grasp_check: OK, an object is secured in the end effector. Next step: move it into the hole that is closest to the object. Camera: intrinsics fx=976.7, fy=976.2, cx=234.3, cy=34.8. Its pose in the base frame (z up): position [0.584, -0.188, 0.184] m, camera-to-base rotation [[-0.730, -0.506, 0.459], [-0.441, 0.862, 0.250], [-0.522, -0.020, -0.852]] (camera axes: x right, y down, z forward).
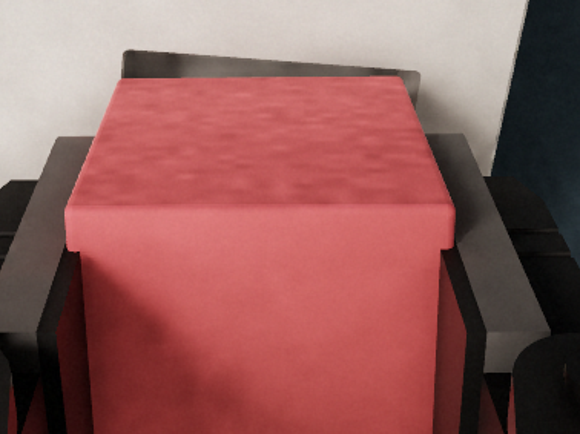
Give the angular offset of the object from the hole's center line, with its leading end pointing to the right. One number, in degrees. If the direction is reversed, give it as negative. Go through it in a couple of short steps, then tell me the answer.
Leading end at [260, 204]
30 mm back along its center line: [260, 343]
If it were straight, that would be at [282, 361]
The difference has a component of 19.4 px to the left
At about 10.03 px/mm, that's 19.4 / 10.03 = 1.9 mm
Its rear end leans asin(1.9 / 30) = 4° that way, so its leading end points to the right
=> 4
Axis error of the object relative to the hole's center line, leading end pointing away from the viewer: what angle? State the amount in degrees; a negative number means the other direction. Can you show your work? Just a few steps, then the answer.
If it were straight, the object would be seen about 31° from end-on
It's seen about 27° from end-on
Its rear end leans 31 - 27 = 4° toward the viewer, so its leading end points away from the viewer
=> 4
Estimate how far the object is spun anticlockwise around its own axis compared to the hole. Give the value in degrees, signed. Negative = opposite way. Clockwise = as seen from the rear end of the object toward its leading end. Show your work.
Across its leading end, its midline runs from [124, 205] to [397, 203]
Matched to the hole, that would run from [124, 190] to [396, 218]
So it's rolled about 7° anticlockwise
=> 7
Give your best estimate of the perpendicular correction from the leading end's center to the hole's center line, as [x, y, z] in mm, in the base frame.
[0.2, -0.2, 0.2]
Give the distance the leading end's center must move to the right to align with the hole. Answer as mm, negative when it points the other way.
-0.1
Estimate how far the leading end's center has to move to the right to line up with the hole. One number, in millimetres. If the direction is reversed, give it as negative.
-0.1
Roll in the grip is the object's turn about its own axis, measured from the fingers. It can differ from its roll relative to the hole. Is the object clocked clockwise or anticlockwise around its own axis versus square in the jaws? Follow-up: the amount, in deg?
0°
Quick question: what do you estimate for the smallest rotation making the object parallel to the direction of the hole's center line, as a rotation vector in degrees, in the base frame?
[-2, -6, -1]
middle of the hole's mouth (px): [257, 192]
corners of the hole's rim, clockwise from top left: [122, 48], [422, 71], [376, 317], [106, 303]
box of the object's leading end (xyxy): [117, 74, 402, 323]
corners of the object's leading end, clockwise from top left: [117, 76], [402, 74], [393, 322], [131, 323]
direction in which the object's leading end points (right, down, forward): [0.02, -0.30, 0.96]
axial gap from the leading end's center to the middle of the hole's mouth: 2.7 mm
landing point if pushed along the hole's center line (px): [258, 193]
